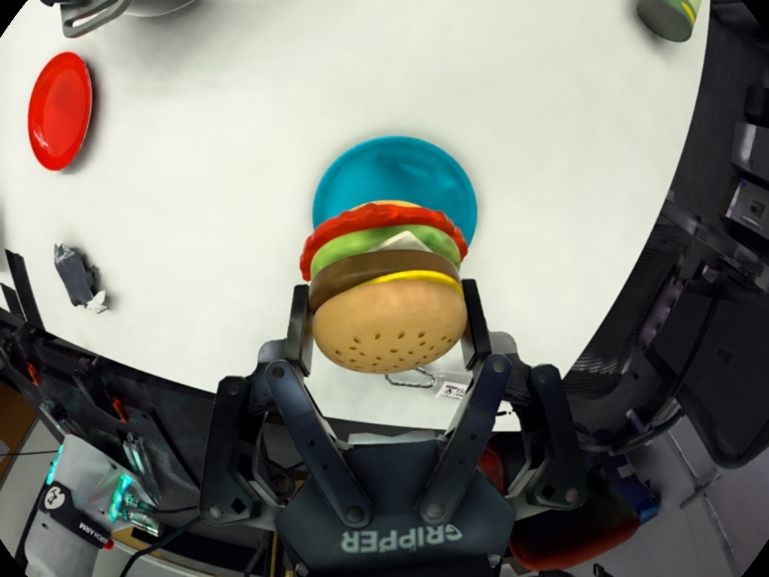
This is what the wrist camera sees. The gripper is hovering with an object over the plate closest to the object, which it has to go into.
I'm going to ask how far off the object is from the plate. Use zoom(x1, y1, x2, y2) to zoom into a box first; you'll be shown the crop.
zoom(170, 20, 570, 420)
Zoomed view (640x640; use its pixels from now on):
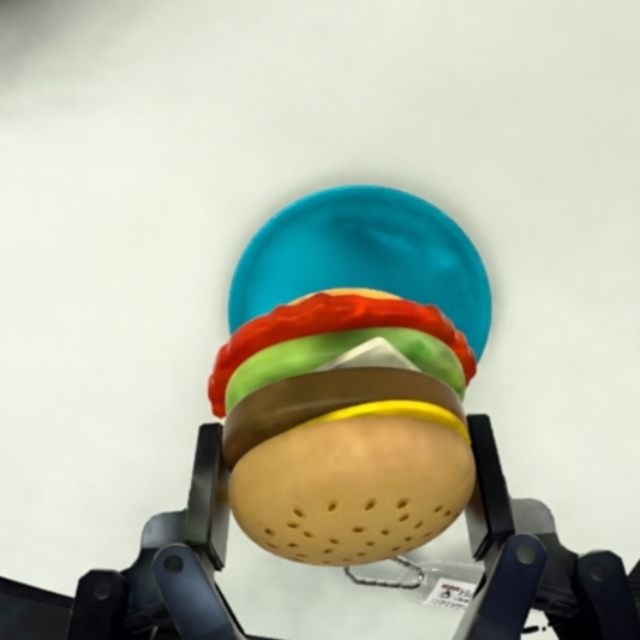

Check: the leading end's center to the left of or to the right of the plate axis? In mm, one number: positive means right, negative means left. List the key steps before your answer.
Leading end at (338, 353), plate at (360, 319)
Gap along the axis ≈ 29.7 mm
Pushed straight in, it lands at (335, 323)
Its miss has a component of 25.8 px left
Scale that way ≈ 2.68 px/mm
Offset = 25.8 / 2.68 = 9.6 mm
Final answer: -9.6

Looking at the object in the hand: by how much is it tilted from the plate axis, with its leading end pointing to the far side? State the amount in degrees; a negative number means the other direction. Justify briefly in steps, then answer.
Leading end at (338, 353)
50 mm back along its center line: (360, 500)
If it were straight, that would be at (347, 435)
The difference has a component of 82.1 px to the far side
At about 3.22 px/mm, that's 82.1 / 3.22 = 25.5 mm
Its rear end leans asin(25.5 / 50) = 31° that way, so its leading end points to the near side
Final answer: -31
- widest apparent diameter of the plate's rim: 251 px
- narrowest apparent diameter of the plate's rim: 234 px
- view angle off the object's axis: 53°
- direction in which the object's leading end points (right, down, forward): [-0.12, -0.87, 0.48]
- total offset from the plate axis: 9.6 mm
